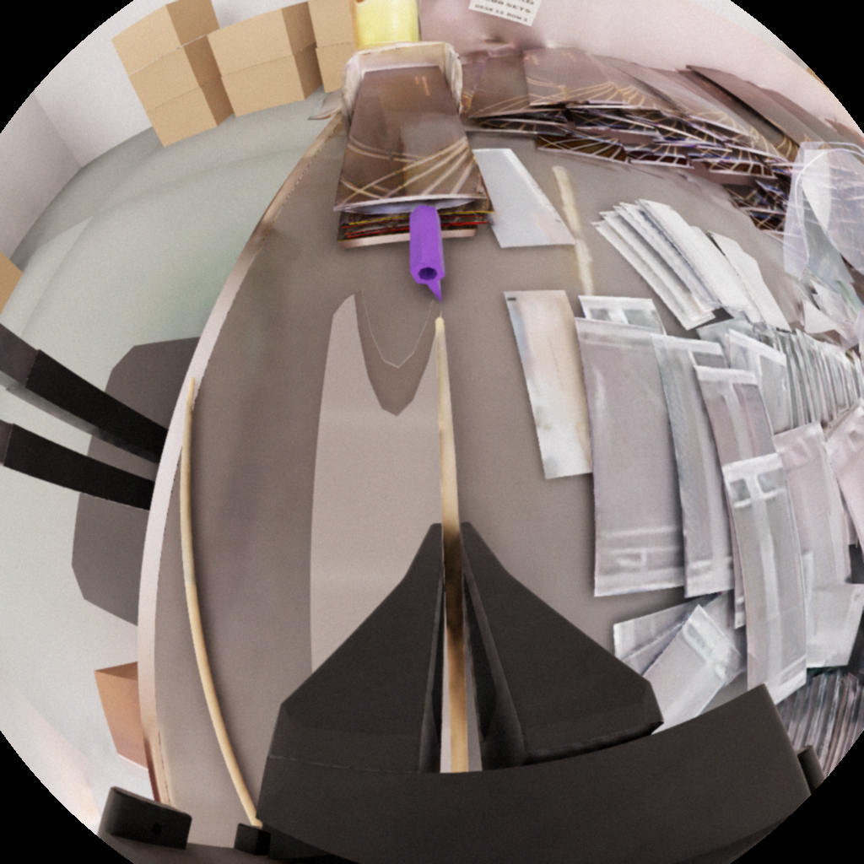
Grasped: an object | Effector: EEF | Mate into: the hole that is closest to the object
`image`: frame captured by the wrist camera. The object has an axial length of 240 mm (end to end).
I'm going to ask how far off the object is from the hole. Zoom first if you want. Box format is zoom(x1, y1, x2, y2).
zoom(370, 240, 540, 410)
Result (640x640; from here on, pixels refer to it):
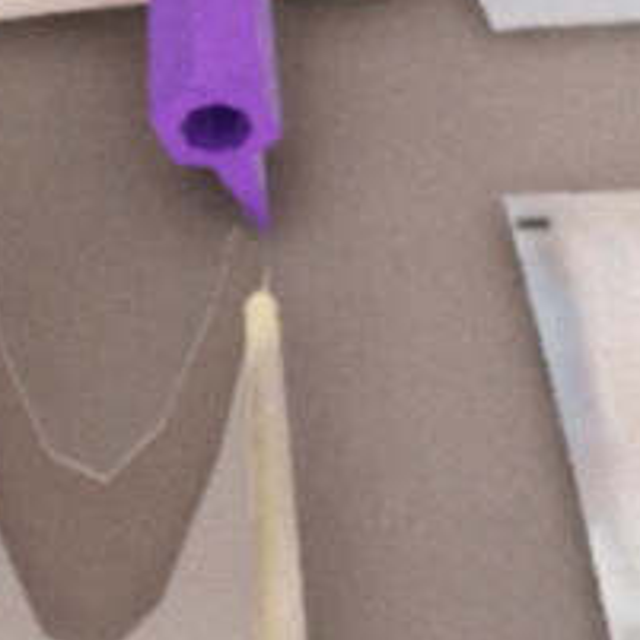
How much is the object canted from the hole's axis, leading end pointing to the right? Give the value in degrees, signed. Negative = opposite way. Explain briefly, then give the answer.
Leading end at (260, 297)
30 mm back along its center line: (274, 527)
If it were straight, that would be at (276, 540)
The difference has a component of 1.3 px to the left
At about 10.27 px/mm, that's 1.3 / 10.27 = 0.1 mm
Its back end leans asin(0.1 / 30) = 0° that way
Answer: 0
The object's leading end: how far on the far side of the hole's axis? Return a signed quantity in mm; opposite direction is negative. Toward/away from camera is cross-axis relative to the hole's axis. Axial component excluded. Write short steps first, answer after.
Leading end at (260, 297), hole at (216, 128)
Gap along the axis ≈ 24.7 mm
Pushed straight in, it lands at (249, 136)
Its miss has a component of 9.0 px further from the camera
Scale that way ≈ 5.68 px/mm
Offset = 9.0 / 5.68 = 1.6 mm
Answer: +1.6
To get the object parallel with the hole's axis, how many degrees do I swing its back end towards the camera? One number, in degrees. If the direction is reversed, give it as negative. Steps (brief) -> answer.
If it were straight, the object would be seen about 53° from end-on
It's seen about 48° from end-on
Its back end leans 53 - 48 = 5° nearer to the camera, so its leading end points further from the camera
Answer: -5
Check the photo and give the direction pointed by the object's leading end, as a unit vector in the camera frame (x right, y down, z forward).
[-0.03, -0.91, 0.41]
